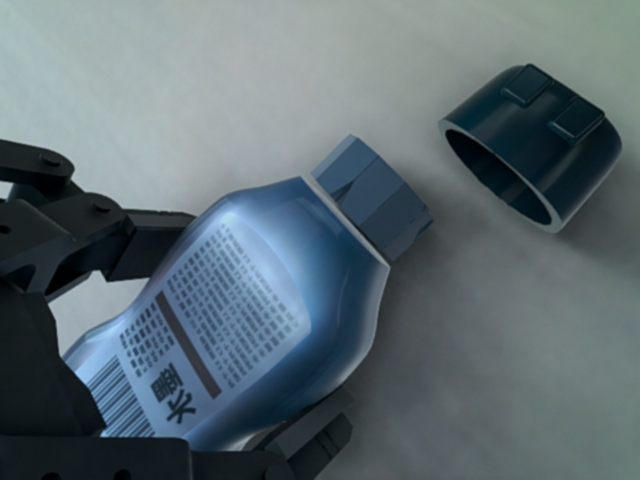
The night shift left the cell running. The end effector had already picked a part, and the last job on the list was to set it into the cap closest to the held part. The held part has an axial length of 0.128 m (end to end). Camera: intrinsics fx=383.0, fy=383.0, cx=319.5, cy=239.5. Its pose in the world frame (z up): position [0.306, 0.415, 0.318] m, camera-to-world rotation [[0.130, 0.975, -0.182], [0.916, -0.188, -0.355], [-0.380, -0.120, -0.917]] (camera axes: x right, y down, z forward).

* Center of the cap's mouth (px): (495, 177)
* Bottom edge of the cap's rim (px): (546, 225)
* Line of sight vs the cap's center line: 79°
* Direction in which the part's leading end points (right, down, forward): [0.72, -0.68, -0.13]
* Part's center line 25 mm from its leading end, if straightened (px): (332, 239)
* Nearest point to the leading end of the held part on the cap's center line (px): (442, 226)
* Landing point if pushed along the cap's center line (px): (438, 132)
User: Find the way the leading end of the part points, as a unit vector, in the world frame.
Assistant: [-0.55, 0.83, -0.07]
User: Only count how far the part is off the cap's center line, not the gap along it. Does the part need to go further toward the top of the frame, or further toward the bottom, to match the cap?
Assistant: Further toward the bottom
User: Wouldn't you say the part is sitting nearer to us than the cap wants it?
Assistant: No
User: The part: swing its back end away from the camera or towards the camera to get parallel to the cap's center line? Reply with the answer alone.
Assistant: Away
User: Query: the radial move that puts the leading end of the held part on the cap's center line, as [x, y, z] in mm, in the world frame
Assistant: [16.8, 11.1, 1.8]
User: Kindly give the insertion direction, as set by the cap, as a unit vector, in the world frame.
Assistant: [-0.55, 0.83, 0.01]
